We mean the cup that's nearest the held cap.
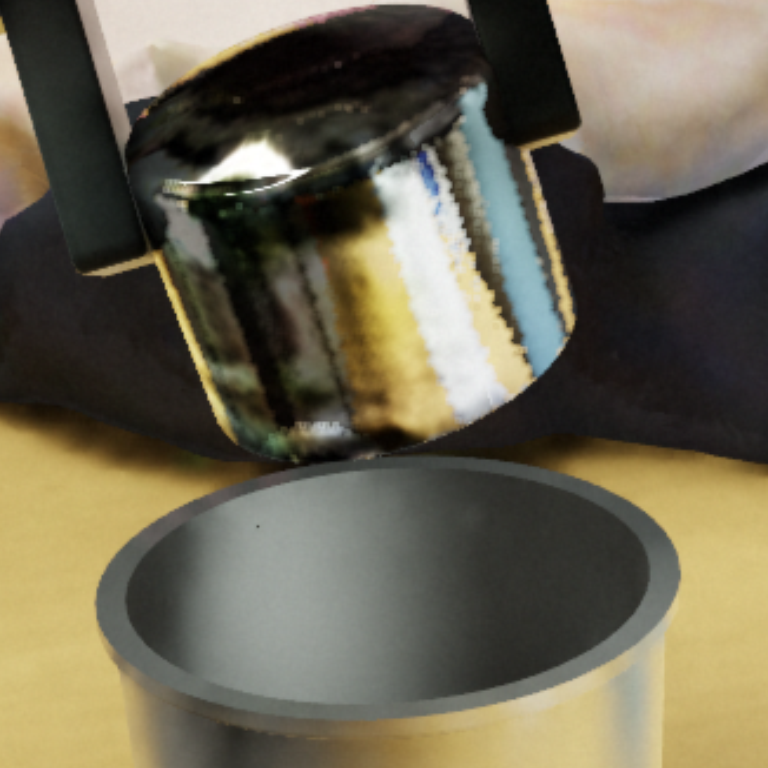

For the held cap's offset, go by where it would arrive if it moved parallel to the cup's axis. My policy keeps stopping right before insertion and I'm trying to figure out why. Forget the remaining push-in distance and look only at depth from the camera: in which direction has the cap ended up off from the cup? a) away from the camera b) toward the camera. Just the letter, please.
a
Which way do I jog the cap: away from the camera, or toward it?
toward
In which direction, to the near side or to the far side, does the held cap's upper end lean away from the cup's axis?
near side
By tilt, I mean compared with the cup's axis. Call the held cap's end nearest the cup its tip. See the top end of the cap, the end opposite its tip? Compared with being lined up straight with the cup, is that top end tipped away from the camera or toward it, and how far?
Toward the camera, 5 degrees.
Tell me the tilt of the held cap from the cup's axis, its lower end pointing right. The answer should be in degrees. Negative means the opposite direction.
14
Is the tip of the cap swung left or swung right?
It's swung right.
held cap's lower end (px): (396, 359)
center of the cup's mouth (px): (387, 586)
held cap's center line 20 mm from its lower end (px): (333, 185)
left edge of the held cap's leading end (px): (217, 411)
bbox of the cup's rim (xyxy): [126, 476, 649, 712]
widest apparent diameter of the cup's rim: 524 px
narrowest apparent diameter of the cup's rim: 234 px
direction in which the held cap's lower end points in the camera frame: [0.30, 0.81, 0.50]
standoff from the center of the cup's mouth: 19.3 mm
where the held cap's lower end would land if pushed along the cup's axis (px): (407, 534)
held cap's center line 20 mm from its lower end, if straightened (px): (384, 168)
